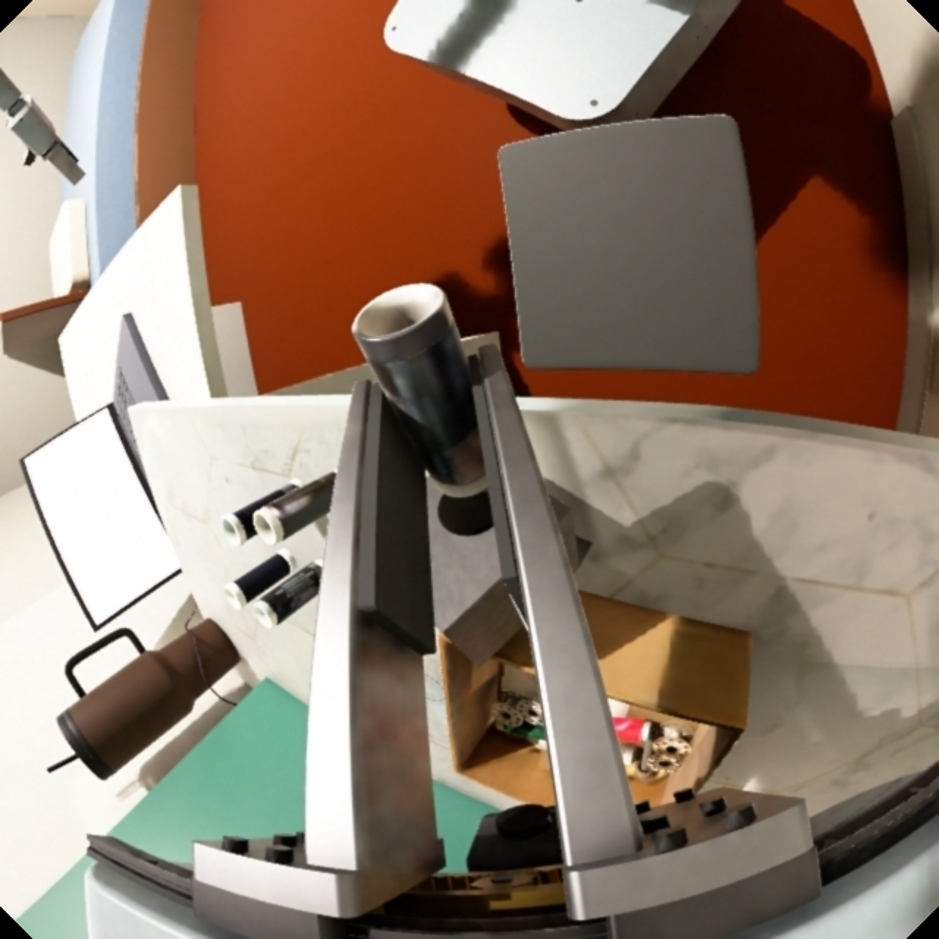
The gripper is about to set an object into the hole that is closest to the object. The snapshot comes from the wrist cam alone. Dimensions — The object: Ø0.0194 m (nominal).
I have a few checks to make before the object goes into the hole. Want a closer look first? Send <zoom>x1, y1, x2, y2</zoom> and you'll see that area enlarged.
<zoom>270, 240, 630, 600</zoom>
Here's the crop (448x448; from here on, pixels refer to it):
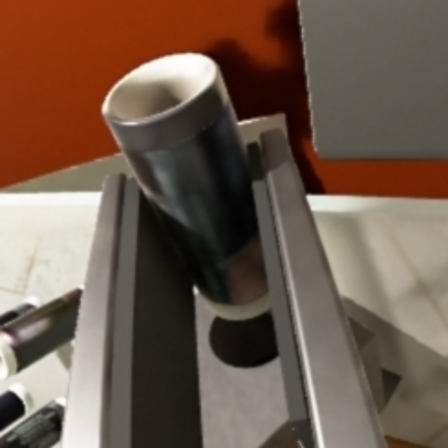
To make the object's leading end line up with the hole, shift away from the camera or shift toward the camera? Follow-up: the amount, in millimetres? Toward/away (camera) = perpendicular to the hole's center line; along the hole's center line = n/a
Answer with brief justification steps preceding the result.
Leading end at [244, 283], hole at [251, 329]
Gap along the axis ≈ 22.7 mm
Pushed straight in, it lands at [268, 339]
Its miss has a component of 16.4 px toward the camera
Scale that way ≈ 3.18 px/mm
Offset = 16.4 / 3.18 = 5.2 mm
Final answer: 5.2 mm away
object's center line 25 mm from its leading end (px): [209, 203]
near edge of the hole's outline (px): [266, 363]
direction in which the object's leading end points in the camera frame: [0.25, 0.59, 0.77]
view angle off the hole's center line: 37°
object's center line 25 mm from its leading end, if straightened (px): [209, 201]
